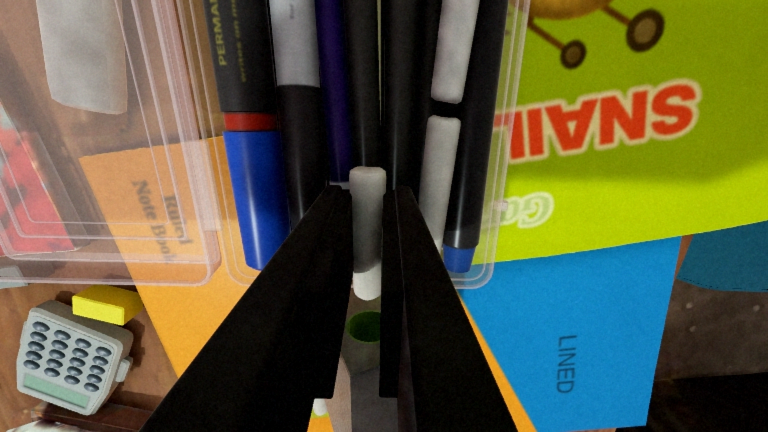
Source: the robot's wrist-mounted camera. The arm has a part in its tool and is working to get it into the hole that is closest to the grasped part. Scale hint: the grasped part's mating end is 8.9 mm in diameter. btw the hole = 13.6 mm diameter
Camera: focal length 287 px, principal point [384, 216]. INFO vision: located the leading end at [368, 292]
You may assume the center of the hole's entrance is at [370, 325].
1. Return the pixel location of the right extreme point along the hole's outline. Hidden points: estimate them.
[393, 325]

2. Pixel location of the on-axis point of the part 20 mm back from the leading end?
[368, 230]

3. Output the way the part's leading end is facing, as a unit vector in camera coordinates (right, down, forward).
[-0.02, 0.93, 0.37]

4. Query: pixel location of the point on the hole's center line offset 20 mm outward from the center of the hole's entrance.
[370, 266]

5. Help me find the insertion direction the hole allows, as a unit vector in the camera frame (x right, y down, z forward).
[-0.01, 0.95, 0.31]

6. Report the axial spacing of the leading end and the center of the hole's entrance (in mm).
11 mm

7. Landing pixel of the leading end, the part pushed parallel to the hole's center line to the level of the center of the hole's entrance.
[368, 324]

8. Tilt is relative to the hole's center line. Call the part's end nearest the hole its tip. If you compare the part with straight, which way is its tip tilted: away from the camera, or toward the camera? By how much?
Away from the camera, 4 degrees

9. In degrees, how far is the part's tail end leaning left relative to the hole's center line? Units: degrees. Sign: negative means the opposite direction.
0

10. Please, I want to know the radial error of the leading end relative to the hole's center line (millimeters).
1 mm
